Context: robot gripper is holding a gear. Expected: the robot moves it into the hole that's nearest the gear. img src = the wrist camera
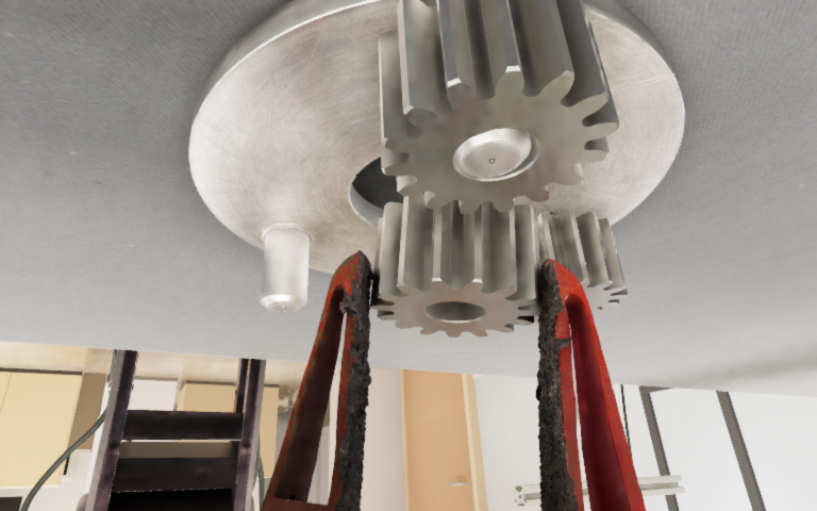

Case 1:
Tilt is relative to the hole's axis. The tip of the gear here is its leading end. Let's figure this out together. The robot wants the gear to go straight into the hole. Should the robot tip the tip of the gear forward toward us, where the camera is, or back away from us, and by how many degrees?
Forward toward us, 1.5 degrees.

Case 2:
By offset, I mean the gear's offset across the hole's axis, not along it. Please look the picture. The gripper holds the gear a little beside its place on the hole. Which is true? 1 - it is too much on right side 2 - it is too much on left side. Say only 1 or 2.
1

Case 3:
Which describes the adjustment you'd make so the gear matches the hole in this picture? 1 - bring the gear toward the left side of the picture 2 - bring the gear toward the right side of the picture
1

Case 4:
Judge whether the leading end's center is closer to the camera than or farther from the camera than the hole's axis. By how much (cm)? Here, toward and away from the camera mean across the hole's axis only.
closer, 0.92 cm

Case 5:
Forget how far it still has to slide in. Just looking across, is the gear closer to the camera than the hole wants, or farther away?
closer

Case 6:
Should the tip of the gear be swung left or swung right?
It should be swung left.

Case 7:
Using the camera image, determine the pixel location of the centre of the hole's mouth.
(433, 196)

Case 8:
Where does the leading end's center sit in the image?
(456, 225)

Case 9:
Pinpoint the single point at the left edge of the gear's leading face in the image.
(380, 225)

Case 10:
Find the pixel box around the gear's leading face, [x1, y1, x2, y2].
[378, 180, 537, 258]

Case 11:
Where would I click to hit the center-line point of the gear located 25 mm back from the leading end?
(455, 312)

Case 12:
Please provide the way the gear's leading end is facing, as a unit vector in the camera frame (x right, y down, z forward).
[0.06, -0.90, 0.43]

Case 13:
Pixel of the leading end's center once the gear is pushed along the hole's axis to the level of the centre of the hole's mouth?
(451, 177)

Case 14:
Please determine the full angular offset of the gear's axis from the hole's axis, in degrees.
6.4°
